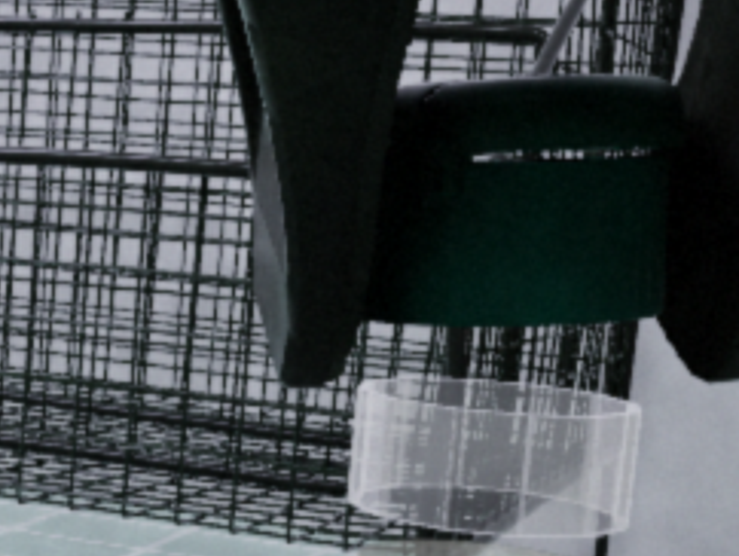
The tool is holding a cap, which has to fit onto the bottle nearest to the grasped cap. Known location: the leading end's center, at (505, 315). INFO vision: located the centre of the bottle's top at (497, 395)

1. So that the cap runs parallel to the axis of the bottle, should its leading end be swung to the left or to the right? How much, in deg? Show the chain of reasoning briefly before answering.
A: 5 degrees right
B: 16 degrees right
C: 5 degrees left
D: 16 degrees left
Leading end at (505, 315)
20 mm back along its center line: (507, 128)
If it were straight, that would be at (525, 129)
The difference has a component of 17.2 px to the left
At about 9.45 px/mm, that's 17.2 / 9.45 = 1.8 mm
Its tail end leans asin(1.8 / 20) = 5° that way, so its leading end points to the right
Answer: C
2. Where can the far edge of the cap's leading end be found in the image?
(506, 304)
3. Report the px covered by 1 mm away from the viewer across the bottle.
1.0
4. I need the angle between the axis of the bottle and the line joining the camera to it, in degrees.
84 degrees
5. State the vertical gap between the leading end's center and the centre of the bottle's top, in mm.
8.9 mm
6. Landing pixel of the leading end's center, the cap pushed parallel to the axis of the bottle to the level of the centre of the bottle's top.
(497, 395)
